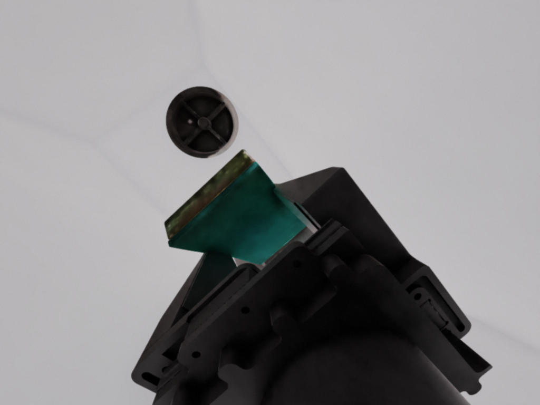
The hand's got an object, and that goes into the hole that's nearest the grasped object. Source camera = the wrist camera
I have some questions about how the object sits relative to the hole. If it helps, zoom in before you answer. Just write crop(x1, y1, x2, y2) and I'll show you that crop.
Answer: crop(170, 140, 320, 290)
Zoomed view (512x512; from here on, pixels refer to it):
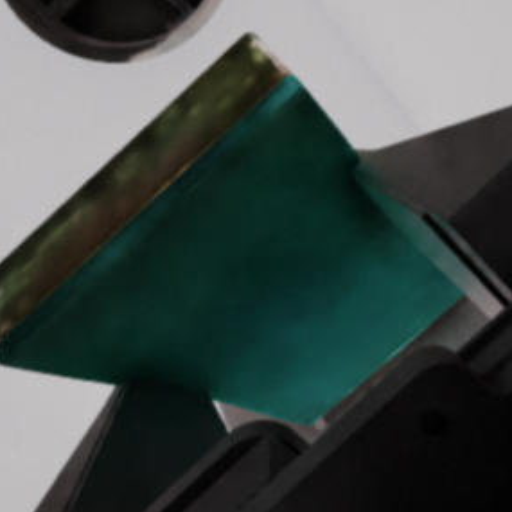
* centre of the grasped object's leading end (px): [375, 333]
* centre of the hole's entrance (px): [378, 334]
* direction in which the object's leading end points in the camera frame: [0.43, 0.38, 0.82]
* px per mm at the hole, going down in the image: 3.1
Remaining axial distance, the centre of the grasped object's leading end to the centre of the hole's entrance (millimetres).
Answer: Unclear when looking along the axis: roughly 0 to 18 mm. A side view would help.
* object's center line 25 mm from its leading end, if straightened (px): [356, 330]
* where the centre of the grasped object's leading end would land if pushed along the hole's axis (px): [377, 333]
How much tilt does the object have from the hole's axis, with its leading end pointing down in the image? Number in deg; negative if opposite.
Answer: 11
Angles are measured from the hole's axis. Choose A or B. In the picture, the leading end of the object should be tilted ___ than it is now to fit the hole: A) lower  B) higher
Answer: B
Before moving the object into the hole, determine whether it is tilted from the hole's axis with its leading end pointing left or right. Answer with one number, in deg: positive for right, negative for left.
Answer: 10
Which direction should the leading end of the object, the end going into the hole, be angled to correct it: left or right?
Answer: left
